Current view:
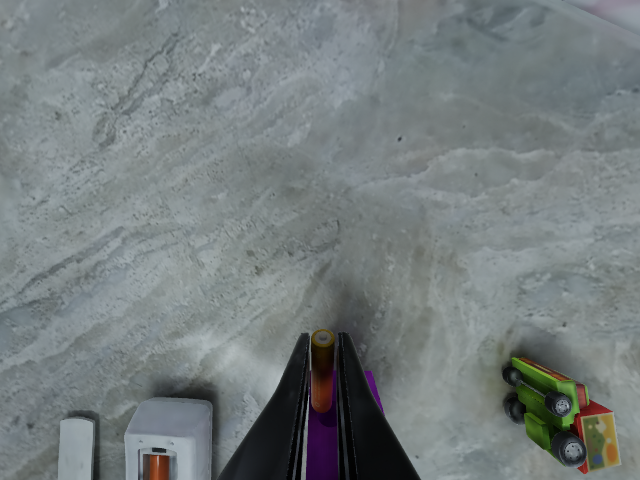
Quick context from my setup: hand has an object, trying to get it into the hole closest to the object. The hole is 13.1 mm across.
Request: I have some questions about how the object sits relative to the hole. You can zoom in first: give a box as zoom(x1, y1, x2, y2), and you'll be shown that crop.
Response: zoom(290, 350, 420, 480)
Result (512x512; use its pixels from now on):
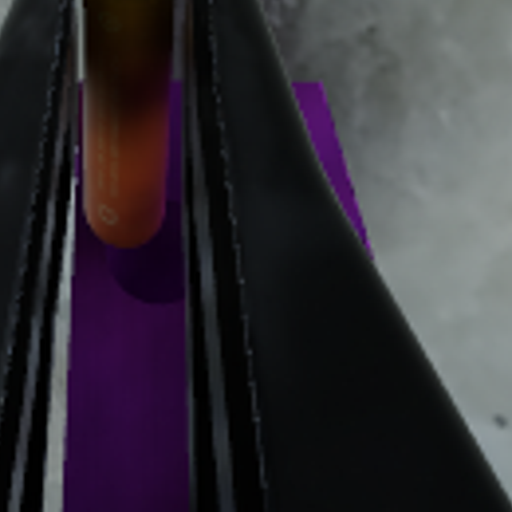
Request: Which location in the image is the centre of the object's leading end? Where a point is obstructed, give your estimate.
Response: [124, 206]
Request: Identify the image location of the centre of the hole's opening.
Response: [156, 246]
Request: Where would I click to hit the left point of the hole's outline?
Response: [105, 242]
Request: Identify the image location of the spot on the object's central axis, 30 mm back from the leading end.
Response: [128, 35]
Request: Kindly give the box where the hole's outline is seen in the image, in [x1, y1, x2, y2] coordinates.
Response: [104, 195, 208, 304]
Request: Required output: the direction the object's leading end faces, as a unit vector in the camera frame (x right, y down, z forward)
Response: [-0.01, 0.94, 0.35]
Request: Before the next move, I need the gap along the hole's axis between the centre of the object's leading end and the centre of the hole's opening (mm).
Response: 2.3 mm
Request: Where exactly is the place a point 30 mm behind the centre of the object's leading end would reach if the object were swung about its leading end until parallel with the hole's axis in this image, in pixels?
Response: [130, 11]
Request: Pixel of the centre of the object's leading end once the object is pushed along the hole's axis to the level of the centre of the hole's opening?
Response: [124, 220]
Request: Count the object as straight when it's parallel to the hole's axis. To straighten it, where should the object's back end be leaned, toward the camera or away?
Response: It should be leaned away from the camera.
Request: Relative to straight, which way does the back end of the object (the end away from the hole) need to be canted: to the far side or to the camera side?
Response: Far side
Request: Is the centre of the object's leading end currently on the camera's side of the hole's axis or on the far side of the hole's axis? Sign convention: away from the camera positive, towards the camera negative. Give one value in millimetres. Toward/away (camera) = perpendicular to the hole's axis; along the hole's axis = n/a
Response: 2.9
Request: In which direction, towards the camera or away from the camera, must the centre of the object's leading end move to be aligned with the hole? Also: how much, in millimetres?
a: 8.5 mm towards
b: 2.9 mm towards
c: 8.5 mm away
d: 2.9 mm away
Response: b
